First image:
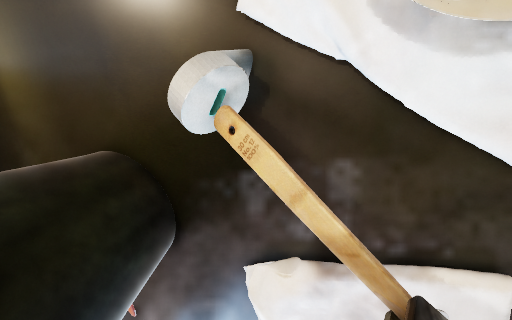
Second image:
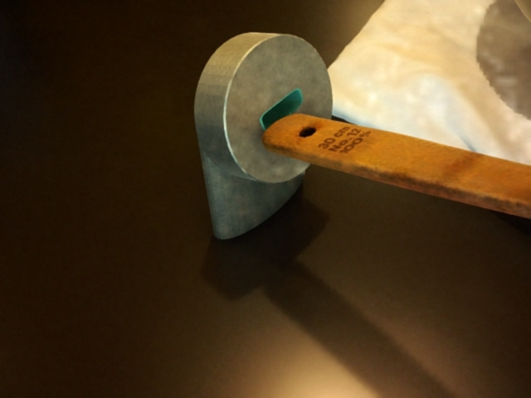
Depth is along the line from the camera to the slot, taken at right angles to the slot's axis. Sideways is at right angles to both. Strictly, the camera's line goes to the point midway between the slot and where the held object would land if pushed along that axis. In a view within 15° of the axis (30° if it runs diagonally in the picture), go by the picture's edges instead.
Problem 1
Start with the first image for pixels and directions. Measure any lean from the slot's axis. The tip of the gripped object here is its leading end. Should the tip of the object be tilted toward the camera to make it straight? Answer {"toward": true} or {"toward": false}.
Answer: {"toward": false}

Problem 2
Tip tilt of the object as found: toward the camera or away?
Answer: As found, the tip is tilted 1.5° toward the camera.

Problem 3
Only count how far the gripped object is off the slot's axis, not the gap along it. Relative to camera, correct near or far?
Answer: Near

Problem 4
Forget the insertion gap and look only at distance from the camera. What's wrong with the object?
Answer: Too far from the camera.

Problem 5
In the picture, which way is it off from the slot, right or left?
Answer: left
